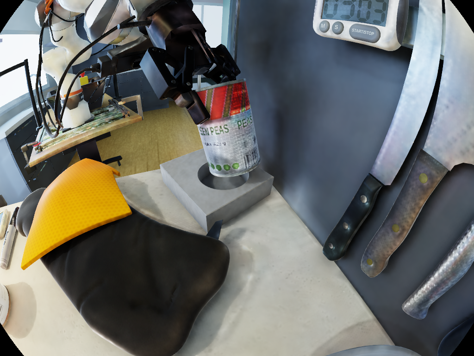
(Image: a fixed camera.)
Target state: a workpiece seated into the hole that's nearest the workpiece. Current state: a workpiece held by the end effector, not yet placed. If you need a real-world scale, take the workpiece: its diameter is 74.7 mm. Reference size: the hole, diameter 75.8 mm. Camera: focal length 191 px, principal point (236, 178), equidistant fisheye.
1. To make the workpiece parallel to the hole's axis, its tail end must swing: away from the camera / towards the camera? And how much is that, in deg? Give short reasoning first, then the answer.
If it were straight, the workpiece would be seen about 57° from end-on
It's seen about 65° from end-on
Its tail end leans 65 - 57 = 8° away from the camera, so its lower end points towards the camera
Answer: Towards, 8°

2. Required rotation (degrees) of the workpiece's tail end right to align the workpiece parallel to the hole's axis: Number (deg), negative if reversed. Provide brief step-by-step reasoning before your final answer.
Lower end at (234, 163)
50 mm back along its center line: (227, 130)
If it were straight, that would be at (236, 131)
The difference has a component of 9.5 px left
At about 0.76 px/mm, that's 9.5 / 0.76 = 12.5 mm
Its tail end leans asin(12.5 / 50) = 14° that way, so its lower end points right
Answer: 14

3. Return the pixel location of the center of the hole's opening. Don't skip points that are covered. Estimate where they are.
(223, 172)

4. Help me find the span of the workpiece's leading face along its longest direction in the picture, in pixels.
52 px

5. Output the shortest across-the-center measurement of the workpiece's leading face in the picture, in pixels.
22 px

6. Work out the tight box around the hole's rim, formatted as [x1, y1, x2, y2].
[197, 159, 249, 189]

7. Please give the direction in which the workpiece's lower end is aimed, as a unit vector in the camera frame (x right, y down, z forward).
[0.20, 0.85, 0.48]

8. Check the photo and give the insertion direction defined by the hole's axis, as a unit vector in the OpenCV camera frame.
[-0.05, 0.79, 0.61]

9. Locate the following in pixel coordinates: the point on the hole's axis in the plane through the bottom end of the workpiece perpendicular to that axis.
(223, 164)

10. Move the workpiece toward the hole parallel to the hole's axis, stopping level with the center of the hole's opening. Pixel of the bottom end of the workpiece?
(234, 172)
